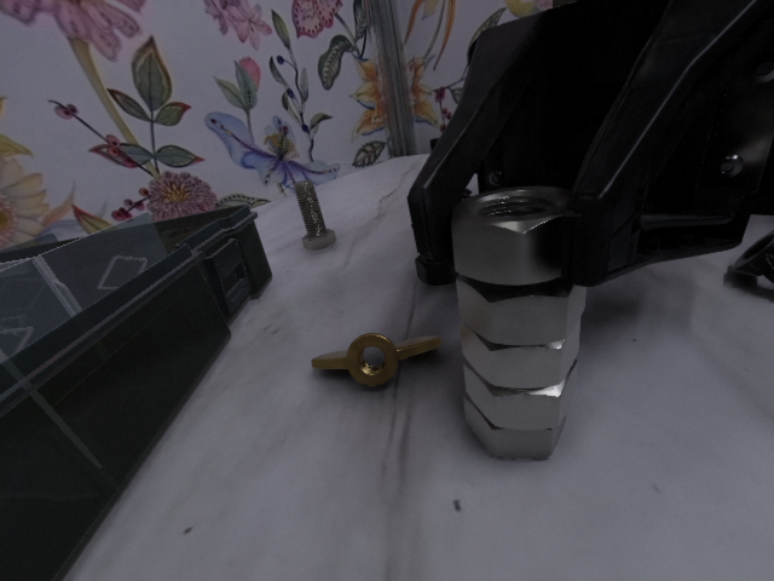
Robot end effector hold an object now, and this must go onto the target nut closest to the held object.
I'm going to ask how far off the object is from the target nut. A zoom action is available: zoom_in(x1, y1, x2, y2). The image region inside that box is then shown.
zoom_in(390, 130, 650, 390)
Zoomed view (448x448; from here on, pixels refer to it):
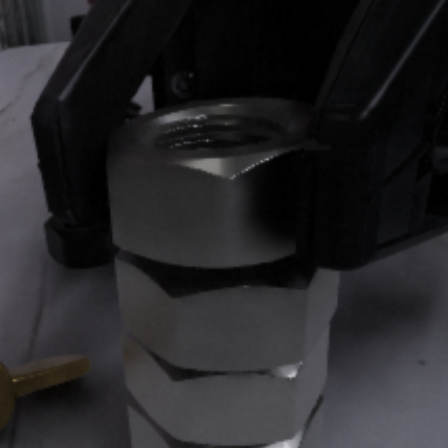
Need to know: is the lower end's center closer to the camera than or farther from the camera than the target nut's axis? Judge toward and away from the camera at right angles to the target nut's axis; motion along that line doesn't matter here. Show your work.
Lower end at (215, 223), target nut at (223, 238)
Gap along the axis ≈ 2.7 mm
Pushed straight on, it lands at (215, 243)
Its miss has a component of 4.9 px closer to the camera
Scale that way ≈ 3.57 px/mm
Offset = 4.9 / 3.57 = 1.4 mm
Answer: closer
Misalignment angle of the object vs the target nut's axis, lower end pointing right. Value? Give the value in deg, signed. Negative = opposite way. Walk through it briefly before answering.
Lower end at (215, 223)
10 mm back along its center line: (215, 142)
If it were straight, that would be at (213, 142)
The difference has a component of 1.8 px right
At about 9.53 px/mm, that's 1.8 / 9.53 = 0.2 mm
Its tail end leans asin(0.2 / 10) = 1° that way, so its lower end points left
Answer: -1
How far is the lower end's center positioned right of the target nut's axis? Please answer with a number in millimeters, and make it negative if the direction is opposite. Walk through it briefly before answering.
Lower end at (215, 223), target nut at (223, 238)
Gap along the axis ≈ 2.7 mm
Pushed straight on, it lands at (215, 243)
Its miss has a component of 7.4 px left
Scale that way ≈ 8.71 px/mm
Offset = 7.4 / 8.71 = 0.8 mm
Answer: -0.8
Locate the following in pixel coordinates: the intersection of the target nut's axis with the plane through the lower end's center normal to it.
(222, 218)
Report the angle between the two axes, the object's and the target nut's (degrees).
1
